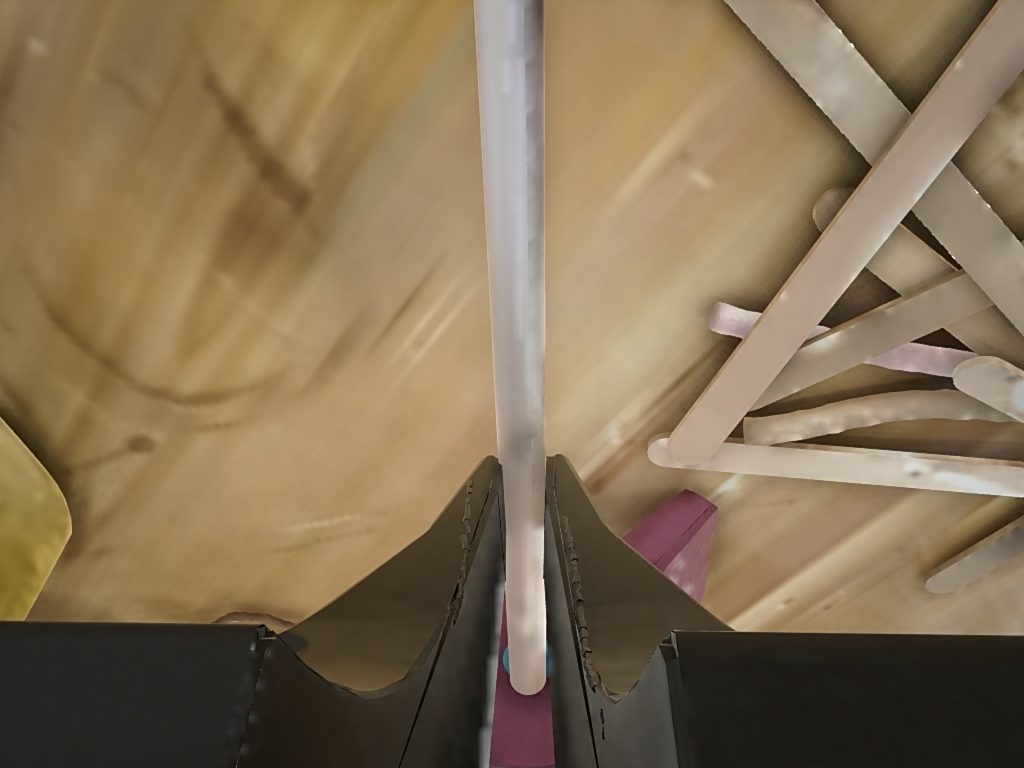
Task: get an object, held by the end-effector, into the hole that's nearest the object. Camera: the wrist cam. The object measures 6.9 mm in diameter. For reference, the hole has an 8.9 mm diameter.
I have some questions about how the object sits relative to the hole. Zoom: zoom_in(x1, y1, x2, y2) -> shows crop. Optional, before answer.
zoom_in(430, 538, 660, 768)
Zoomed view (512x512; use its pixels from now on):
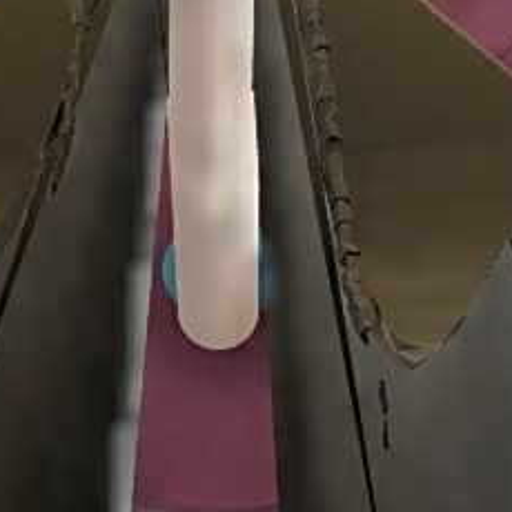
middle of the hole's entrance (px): (222, 268)
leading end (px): (218, 314)
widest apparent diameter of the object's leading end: 80 px
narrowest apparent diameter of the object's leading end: 73 px
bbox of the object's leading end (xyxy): [178, 278, 258, 351]
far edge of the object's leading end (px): (217, 278)
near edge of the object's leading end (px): (219, 351)
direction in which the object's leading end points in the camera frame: [0.03, 0.72, 0.70]
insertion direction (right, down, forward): [0.03, 0.76, 0.65]
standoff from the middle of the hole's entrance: 2.3 mm
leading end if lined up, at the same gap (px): (222, 253)
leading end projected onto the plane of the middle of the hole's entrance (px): (218, 328)

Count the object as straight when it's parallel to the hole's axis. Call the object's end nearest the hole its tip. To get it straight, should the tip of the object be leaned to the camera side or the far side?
Lean it 4° to the camera side.

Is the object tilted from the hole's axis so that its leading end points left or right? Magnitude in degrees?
0°

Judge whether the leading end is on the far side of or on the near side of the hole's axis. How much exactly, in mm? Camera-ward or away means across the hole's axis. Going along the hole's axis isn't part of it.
near side, 6.2 mm
